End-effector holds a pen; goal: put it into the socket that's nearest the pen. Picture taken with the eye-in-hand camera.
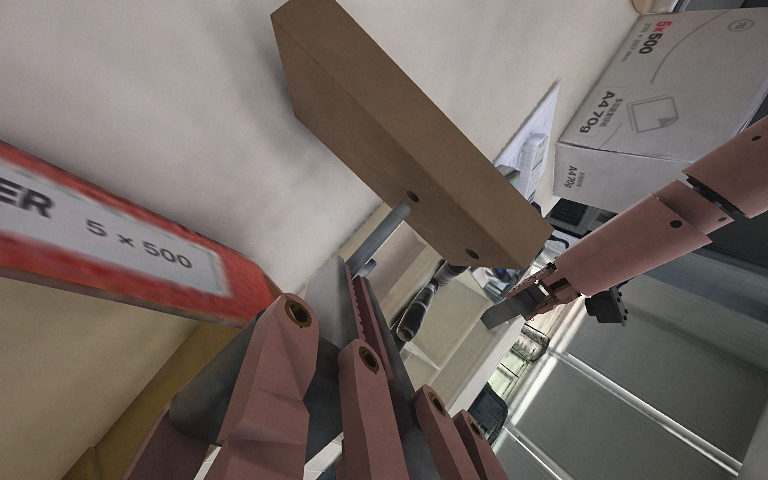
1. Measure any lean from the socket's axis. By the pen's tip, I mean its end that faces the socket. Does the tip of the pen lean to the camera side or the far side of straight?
It leans to the camera side, by 5°.

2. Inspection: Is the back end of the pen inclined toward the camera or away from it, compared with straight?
The back end is inclined 5° away from the camera.
